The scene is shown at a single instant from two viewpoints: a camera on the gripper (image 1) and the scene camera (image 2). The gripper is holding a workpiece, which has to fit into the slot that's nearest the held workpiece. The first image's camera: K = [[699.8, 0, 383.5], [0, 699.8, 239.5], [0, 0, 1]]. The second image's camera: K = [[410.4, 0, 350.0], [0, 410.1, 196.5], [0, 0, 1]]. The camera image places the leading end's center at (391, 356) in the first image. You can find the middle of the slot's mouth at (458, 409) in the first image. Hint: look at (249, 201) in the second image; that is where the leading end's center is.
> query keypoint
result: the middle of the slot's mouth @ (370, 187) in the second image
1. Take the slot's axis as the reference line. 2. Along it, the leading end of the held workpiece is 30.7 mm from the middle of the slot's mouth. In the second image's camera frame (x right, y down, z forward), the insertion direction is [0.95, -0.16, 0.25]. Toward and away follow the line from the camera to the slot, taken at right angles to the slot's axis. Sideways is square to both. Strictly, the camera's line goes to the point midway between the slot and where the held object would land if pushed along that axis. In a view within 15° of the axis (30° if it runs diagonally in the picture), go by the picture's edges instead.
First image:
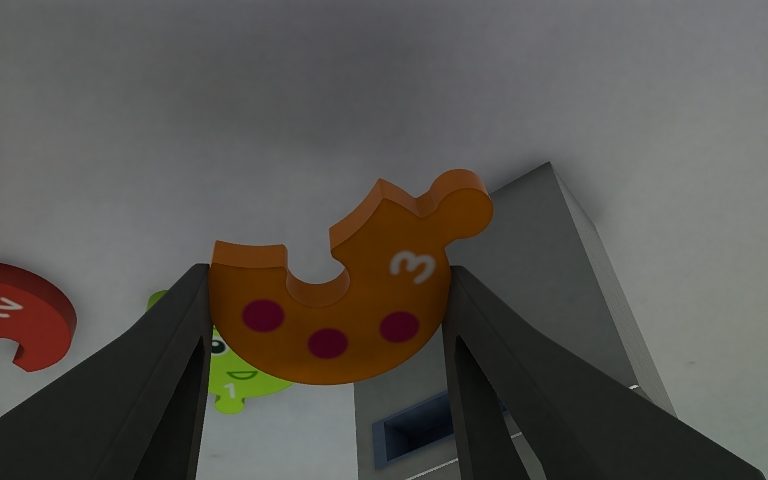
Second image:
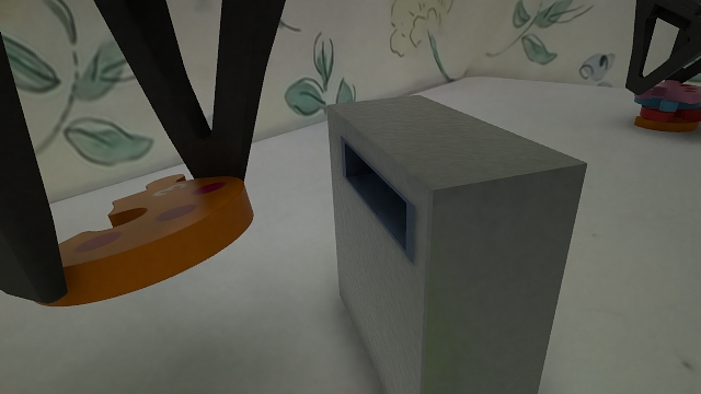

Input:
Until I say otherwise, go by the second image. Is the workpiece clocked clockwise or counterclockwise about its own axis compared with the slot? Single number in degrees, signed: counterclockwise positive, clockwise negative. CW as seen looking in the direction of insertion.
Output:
+8

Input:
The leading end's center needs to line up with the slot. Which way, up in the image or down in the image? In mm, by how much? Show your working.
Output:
Leading end at (249, 201), slot at (370, 187)
Gap along the axis ≈ 30.7 mm
Pushed straight in, it lands at (369, 181)
Its miss has a component of 6.0 px up in the image
Scale that way ≈ 3.85 px/mm
Offset = 6.0 / 3.85 = 1.6 mm
Answer: down, 1.6 mm

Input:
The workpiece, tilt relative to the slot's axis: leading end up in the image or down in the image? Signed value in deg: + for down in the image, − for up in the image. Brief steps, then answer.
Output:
Leading end at (249, 201)
30 mm back along its center line: (121, 234)
If it were straight, that would be at (112, 223)
The difference has a component of 13.0 px down in the image
At about 4.38 px/mm, that's 13.0 / 4.38 = 3.0 mm
Its rear end leans asin(3.0 / 30) = 6° that way, so its leading end points up in the image
Answer: -6

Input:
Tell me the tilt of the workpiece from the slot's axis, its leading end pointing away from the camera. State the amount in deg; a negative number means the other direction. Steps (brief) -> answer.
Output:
If it were straight, the workpiece would be seen about 89° from end-on
It's seen about 97° from end-on
Its rear end leans 97 - 89 = 8° farther from the camera, so its leading end points closer to the camera
Answer: -8
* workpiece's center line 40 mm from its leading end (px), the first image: (286, 232)
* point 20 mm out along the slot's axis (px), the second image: (294, 200)
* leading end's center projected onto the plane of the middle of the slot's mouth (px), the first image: (462, 412)
